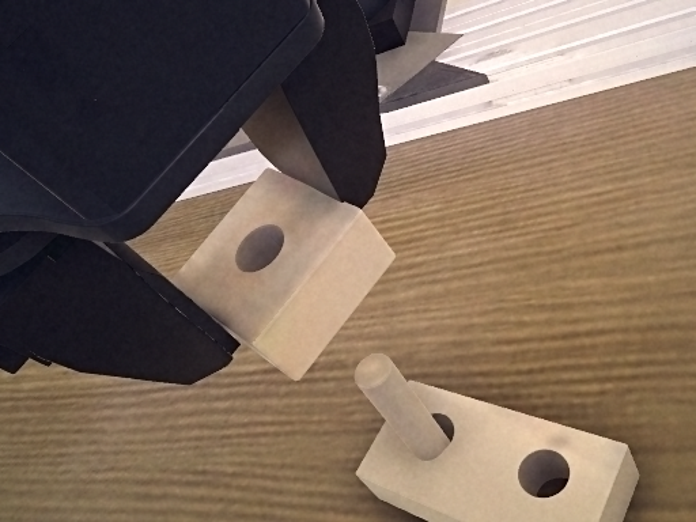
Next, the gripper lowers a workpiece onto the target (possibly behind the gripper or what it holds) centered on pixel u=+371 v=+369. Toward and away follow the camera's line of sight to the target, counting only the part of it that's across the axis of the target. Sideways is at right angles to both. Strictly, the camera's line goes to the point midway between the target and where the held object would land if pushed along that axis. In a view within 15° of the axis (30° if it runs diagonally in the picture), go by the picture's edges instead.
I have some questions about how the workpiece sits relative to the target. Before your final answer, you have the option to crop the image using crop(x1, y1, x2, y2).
crop(200, 160, 470, 430)
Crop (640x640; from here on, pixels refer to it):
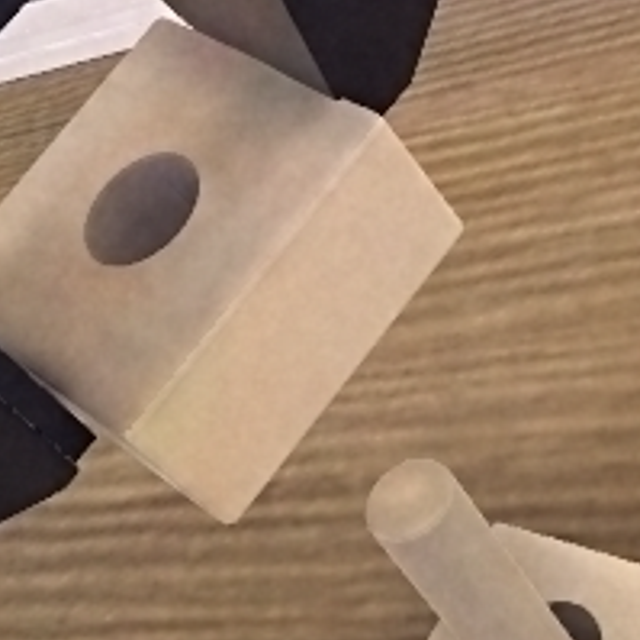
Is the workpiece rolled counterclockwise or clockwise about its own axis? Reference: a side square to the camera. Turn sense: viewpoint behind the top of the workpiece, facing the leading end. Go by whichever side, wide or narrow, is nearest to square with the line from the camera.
Counterclockwise
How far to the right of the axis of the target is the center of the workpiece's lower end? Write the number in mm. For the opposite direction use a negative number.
-1.2
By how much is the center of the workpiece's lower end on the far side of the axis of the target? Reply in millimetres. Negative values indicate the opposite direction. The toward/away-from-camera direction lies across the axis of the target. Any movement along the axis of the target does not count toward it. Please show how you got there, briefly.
Leading end at [241, 307], target at [406, 497]
Gap along the axis ≈ 27.5 mm
Pushed straight on, it lands at [384, 490]
Its miss has a component of 18.2 px to the far side
Scale that way ≈ 7.96 px/mm
Offset = 18.2 / 7.96 = 2.3 mm
Answer: 2.3
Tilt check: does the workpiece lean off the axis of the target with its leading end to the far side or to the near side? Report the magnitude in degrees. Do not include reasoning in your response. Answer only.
5° to the far side
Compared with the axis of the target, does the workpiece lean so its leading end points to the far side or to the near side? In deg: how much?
5° to the far side
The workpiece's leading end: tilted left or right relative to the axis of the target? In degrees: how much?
5° right
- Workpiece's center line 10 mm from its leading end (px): [177, 242]
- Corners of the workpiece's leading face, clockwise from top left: [248, 118], [472, 225], [233, 536], [33, 381]
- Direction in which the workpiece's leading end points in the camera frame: [0.46, 0.54, 0.70]
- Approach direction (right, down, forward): [0.44, 0.64, 0.63]
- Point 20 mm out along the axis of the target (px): [306, 367]
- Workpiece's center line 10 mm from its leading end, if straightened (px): [180, 229]
